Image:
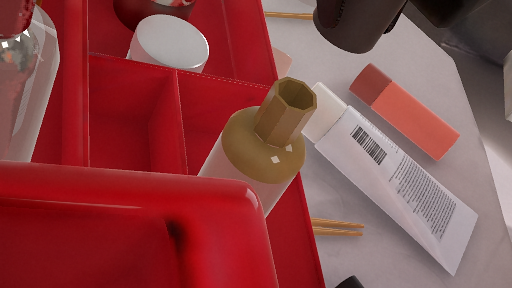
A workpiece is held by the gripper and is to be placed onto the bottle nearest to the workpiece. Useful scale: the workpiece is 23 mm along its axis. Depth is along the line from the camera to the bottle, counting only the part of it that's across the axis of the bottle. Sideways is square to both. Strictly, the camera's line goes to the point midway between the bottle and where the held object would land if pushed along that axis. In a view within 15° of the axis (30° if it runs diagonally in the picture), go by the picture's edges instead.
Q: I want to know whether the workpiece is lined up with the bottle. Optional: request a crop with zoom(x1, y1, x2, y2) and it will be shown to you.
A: zoom(180, 0, 430, 250)
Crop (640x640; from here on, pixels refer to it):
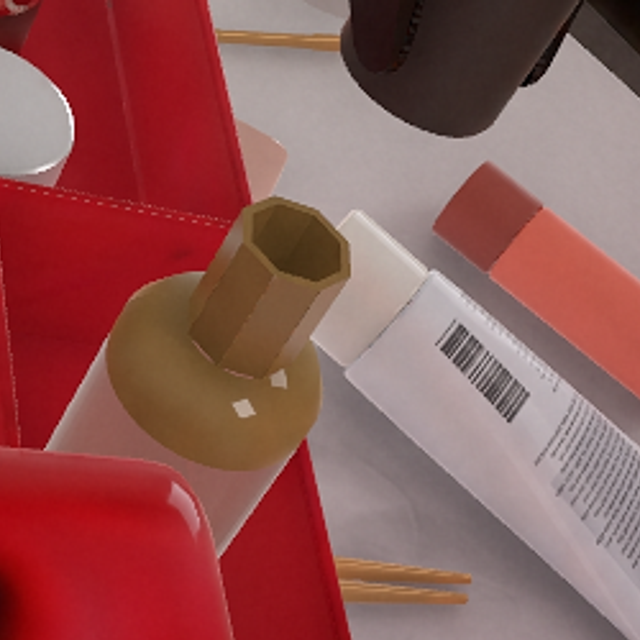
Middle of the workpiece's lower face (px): (415, 79)
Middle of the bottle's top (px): (297, 241)
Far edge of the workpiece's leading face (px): (438, 42)
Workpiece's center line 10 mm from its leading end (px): (455, 17)
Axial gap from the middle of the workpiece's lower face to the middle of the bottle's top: 37 mm
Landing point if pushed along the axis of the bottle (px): (290, 274)

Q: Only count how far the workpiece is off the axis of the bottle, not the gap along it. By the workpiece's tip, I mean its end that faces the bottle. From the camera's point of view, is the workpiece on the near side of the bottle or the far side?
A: The near side.

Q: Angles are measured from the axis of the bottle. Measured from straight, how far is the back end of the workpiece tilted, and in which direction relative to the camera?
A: 3.0°, away from the camera

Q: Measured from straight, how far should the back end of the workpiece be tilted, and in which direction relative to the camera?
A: 3.0°, toward the camera
